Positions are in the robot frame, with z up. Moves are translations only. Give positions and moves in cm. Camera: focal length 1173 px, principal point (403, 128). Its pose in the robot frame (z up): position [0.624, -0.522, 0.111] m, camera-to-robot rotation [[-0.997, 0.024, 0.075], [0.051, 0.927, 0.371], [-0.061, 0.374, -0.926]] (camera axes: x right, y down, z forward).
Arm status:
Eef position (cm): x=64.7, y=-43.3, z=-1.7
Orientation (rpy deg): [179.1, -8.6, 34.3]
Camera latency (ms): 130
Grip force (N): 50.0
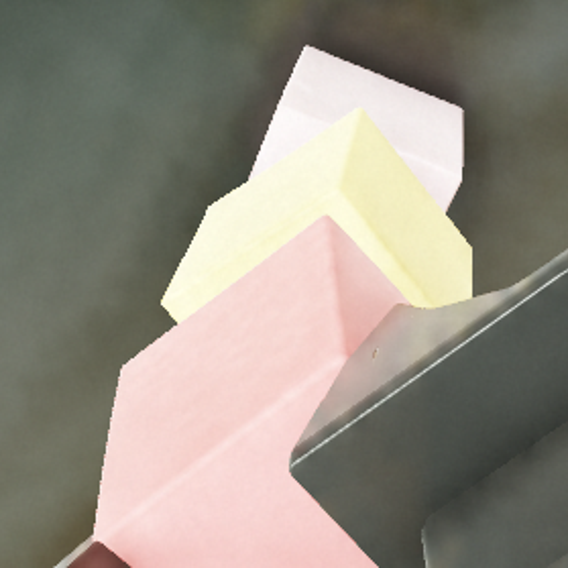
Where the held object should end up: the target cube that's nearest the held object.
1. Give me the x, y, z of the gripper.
x=64.7, y=-43.3, z=-1.7
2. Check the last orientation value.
[179.1, -8.6, 34.3]
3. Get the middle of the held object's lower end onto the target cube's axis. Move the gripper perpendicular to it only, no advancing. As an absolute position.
x=64.9, y=-42.8, z=-1.7
